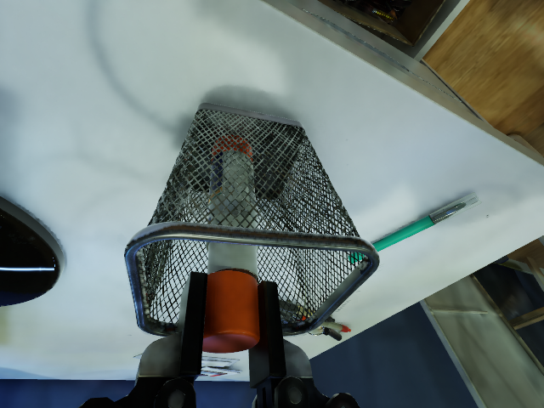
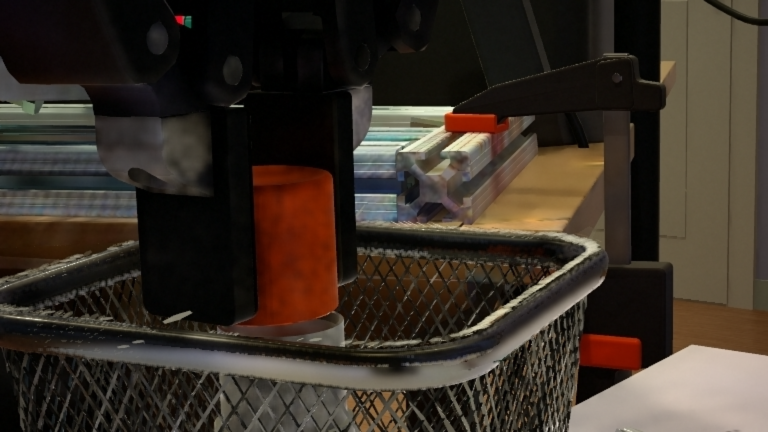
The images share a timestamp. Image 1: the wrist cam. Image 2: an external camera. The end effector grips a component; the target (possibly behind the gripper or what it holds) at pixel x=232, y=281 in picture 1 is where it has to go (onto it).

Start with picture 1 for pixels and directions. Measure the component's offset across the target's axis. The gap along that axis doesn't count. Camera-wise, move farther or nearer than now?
Farther

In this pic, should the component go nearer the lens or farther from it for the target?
Farther

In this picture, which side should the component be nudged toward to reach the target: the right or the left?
It should be nudged toward the right.

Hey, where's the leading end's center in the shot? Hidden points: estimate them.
(227,285)

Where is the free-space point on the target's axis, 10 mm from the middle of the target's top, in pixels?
(232,301)

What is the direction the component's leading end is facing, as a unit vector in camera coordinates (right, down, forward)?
[-0.08, -0.74, 0.66]

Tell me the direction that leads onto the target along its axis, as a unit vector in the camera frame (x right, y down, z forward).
[-0.09, -0.74, 0.66]

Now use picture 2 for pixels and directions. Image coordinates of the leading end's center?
(265,307)

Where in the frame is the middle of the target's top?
(280,321)

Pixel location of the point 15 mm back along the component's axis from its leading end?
(261,229)

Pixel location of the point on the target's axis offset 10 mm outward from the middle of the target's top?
(278,269)

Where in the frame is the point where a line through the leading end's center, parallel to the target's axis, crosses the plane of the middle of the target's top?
(266,323)

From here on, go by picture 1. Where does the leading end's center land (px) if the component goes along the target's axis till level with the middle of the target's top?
(227,279)

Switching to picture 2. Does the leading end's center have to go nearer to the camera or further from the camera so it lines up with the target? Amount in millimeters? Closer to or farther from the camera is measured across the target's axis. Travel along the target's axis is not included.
1.6 mm further

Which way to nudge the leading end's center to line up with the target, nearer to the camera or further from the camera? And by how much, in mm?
1.6 mm further

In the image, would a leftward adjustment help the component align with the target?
No

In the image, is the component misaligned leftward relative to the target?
Yes
